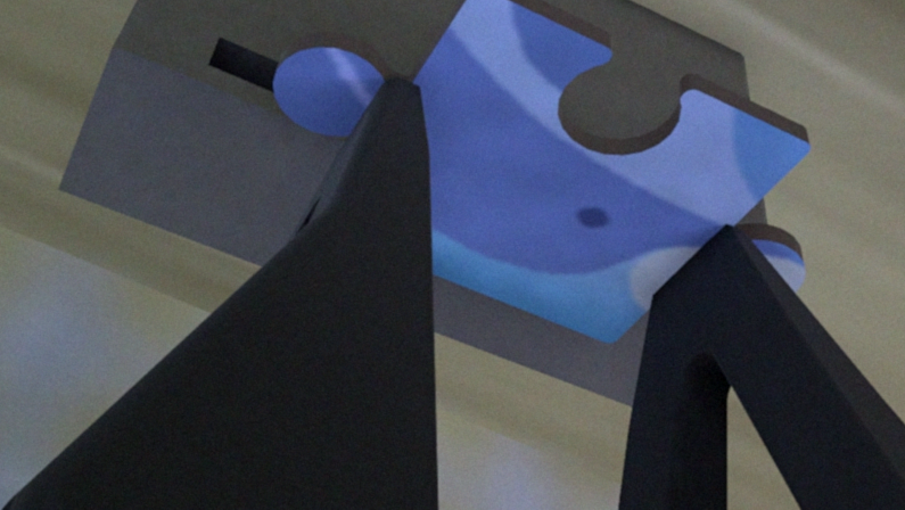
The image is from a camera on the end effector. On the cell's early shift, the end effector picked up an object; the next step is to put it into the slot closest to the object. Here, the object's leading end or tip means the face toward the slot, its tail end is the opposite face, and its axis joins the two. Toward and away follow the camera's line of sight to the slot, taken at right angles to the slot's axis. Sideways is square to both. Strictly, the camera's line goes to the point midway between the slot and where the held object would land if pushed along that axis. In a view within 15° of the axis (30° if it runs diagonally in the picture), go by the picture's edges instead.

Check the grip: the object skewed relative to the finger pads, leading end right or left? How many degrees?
0°
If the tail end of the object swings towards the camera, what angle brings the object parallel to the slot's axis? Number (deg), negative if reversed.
1
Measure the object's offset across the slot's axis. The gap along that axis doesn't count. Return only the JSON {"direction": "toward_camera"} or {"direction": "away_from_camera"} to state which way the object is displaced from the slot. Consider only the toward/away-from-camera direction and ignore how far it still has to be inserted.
{"direction": "toward_camera"}
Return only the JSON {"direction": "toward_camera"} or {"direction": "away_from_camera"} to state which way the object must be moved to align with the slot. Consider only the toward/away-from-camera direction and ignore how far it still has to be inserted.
{"direction": "away_from_camera"}
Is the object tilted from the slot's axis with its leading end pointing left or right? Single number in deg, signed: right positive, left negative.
0
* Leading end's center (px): (471, 280)
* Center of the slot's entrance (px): (428, 141)
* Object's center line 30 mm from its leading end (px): (602, 121)
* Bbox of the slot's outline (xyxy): [207, 36, 622, 239]
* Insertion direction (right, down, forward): [-0.46, 0.64, 0.61]
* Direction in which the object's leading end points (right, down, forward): [-0.47, 0.65, 0.60]
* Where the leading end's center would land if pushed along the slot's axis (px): (424, 338)
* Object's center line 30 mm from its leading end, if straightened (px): (599, 123)
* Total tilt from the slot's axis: 1°
